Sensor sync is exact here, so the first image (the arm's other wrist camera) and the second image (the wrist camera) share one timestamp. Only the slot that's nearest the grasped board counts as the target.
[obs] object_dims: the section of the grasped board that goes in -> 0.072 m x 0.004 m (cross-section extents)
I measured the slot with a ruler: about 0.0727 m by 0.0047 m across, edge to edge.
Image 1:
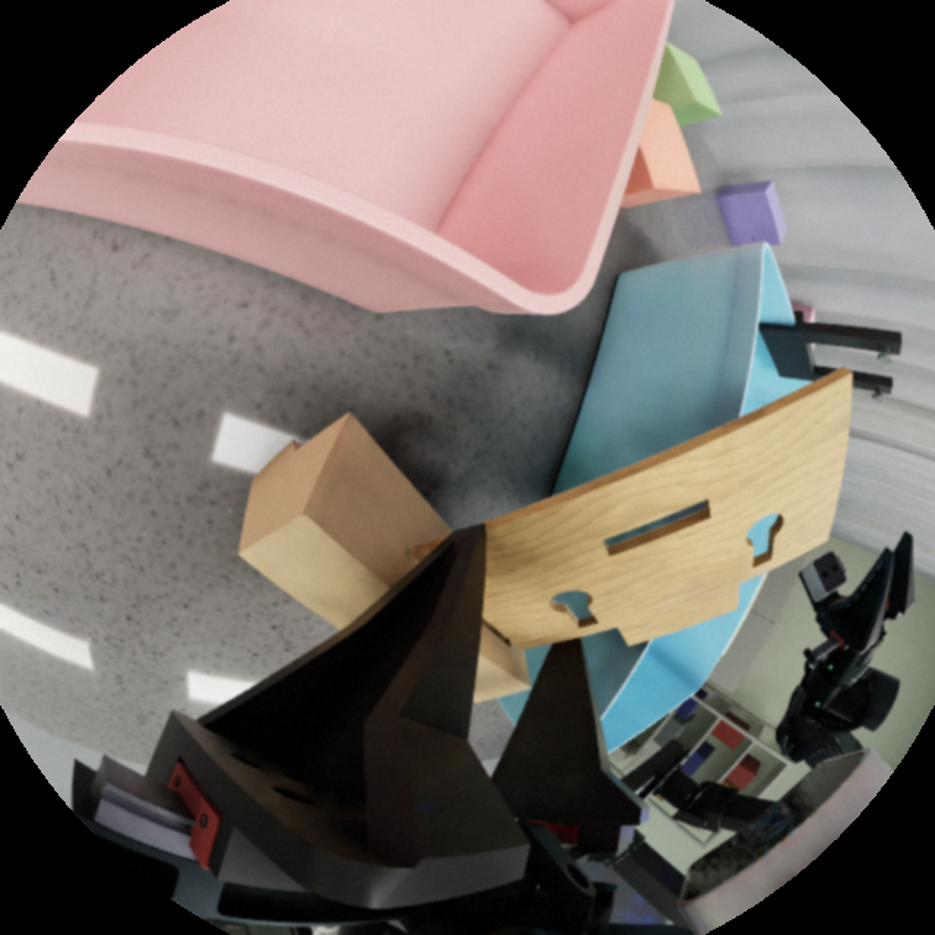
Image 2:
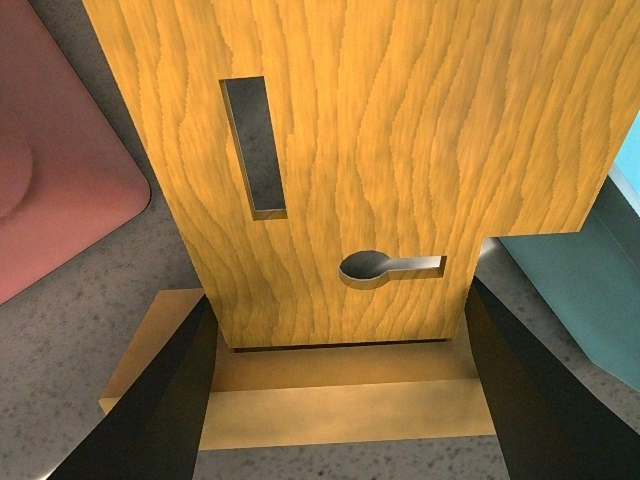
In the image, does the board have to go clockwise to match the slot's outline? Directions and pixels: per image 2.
No.
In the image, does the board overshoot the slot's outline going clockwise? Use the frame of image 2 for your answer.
Yes.
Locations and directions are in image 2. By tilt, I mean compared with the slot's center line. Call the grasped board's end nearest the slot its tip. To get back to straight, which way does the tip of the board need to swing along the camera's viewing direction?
Toward the camera
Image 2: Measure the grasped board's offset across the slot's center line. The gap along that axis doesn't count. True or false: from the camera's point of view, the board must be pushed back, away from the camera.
True
